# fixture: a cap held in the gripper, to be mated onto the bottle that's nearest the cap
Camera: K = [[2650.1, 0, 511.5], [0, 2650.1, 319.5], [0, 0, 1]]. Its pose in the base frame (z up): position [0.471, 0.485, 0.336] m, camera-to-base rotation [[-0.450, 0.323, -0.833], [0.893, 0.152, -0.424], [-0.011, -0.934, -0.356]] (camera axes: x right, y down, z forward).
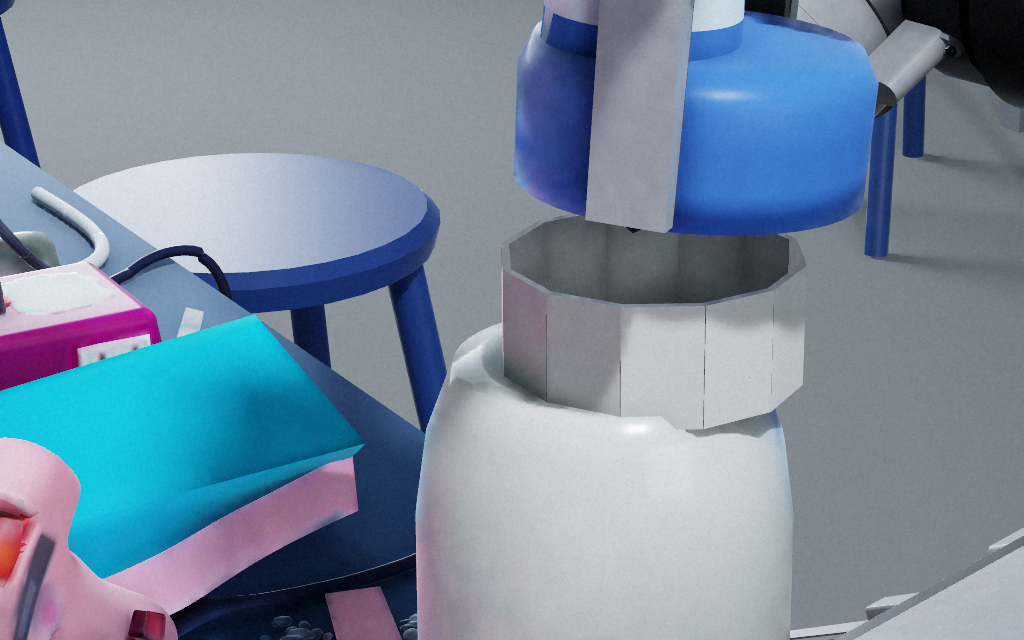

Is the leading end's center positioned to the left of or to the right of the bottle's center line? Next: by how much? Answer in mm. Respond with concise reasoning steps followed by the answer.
Leading end at (688, 183), bottle at (651, 253)
Gap along the axis ≈ 14.6 mm
Pushed straight on, it lands at (687, 263)
Its miss has a component of 35.7 px right
Scale that way ≈ 5.75 px/mm
Offset = 35.7 / 5.75 = 6.2 mm
Answer: Right, 6.2 mm
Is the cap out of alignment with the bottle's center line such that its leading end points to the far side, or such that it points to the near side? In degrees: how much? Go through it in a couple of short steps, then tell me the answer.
Leading end at (688, 183)
30 mm back along its center line: (702, 11)
If it were straight, that would be at (690, 12)
The difference has a component of 1.7 px to the far side
At about 1.48 px/mm, that's 1.7 / 1.48 = 1.1 mm
Its top leans asin(1.1 / 30) = 2° that way, so its leading end points to the near side
Answer: Near side, 2°
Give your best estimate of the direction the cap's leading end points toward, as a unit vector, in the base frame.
[0.06, -0.05, -1.00]
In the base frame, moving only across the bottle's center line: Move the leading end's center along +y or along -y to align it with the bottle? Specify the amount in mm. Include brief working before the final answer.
Move right ≈ -6.2 mm, along [-0.40, 0.92, 0.00]
Move to the far side ≈ 4.9 mm, along [-0.92, -0.40, 0.00]
y: -6.2 × 0.92 + 4.9 × -0.4 = -7.7 mm
Answer: -y, 7.7 mm
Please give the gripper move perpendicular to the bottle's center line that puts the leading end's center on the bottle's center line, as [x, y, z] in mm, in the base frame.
[-2.0, -7.6, 0.0]
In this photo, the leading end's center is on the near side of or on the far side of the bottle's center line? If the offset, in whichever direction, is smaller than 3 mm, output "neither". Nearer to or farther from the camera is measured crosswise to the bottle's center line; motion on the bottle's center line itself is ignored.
Near side
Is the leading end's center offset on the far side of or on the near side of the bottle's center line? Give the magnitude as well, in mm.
Near side, 4.9 mm
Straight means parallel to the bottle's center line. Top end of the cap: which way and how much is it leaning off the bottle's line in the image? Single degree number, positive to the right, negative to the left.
4°
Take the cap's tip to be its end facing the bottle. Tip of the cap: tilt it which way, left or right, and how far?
4° to the right
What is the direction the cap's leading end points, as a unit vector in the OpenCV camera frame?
[-0.06, 0.94, 0.32]
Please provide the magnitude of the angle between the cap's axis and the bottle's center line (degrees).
4°
